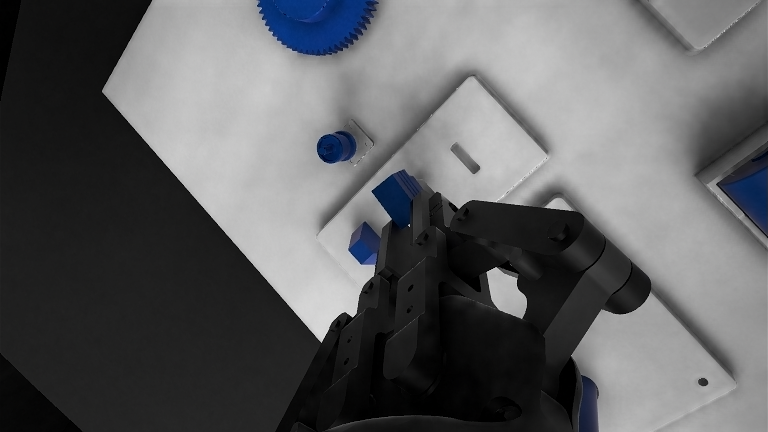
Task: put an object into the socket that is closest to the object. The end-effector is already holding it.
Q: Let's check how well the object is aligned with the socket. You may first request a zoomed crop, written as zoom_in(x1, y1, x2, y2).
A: zoom_in(360, 150, 460, 250)
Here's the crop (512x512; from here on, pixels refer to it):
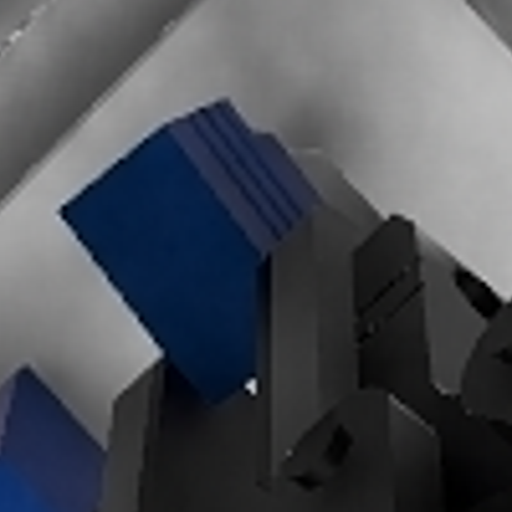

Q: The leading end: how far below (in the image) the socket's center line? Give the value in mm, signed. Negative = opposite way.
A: -3.2

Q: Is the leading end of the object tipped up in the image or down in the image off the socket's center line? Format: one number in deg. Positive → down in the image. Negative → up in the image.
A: 1
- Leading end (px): (280, 213)
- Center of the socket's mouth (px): (324, 231)
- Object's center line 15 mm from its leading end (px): (228, 244)
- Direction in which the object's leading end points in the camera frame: [0.36, -0.22, 0.91]
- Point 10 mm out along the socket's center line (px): (293, 253)
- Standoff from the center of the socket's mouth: 8.3 mm
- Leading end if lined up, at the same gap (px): (298, 249)
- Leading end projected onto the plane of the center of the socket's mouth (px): (306, 196)
